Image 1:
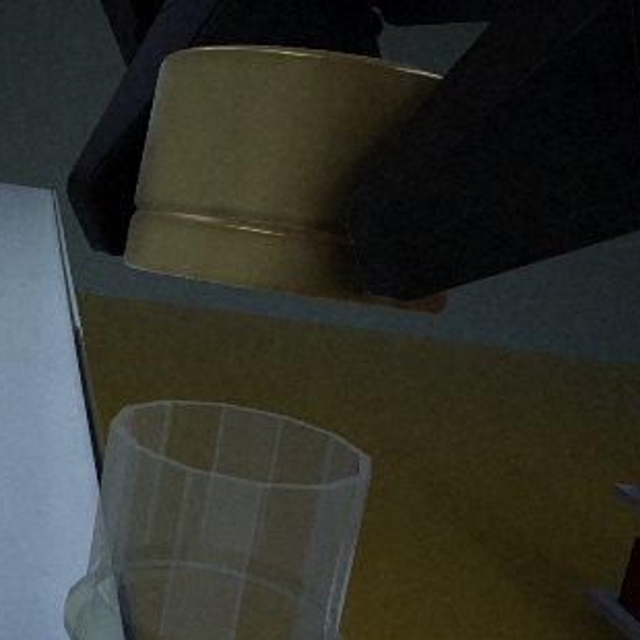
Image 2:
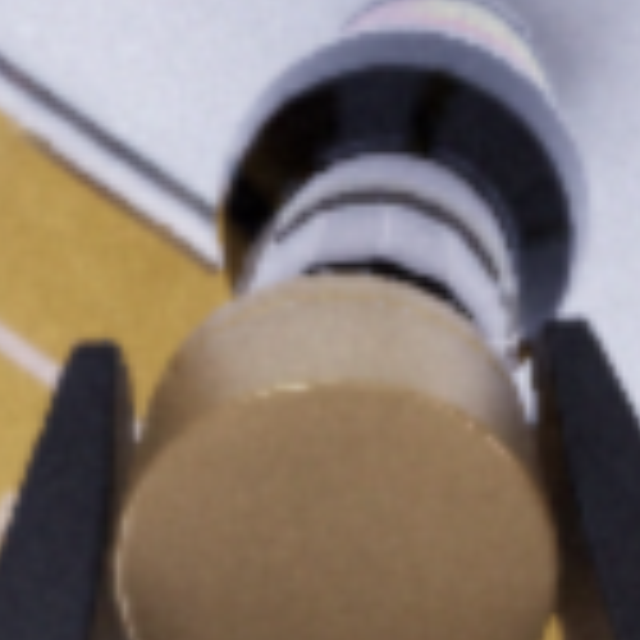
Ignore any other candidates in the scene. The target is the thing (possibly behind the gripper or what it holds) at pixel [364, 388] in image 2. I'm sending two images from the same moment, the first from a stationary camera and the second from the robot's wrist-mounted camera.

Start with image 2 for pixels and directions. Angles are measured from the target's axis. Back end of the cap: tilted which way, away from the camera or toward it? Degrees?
Away from the camera, 4°
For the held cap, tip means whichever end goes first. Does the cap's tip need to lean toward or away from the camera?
It needs to lean away from the camera.
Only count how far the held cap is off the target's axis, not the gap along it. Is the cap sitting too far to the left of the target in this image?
Yes
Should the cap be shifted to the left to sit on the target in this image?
No
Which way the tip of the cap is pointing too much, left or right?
It points too much to the left.
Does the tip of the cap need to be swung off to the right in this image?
Yes.
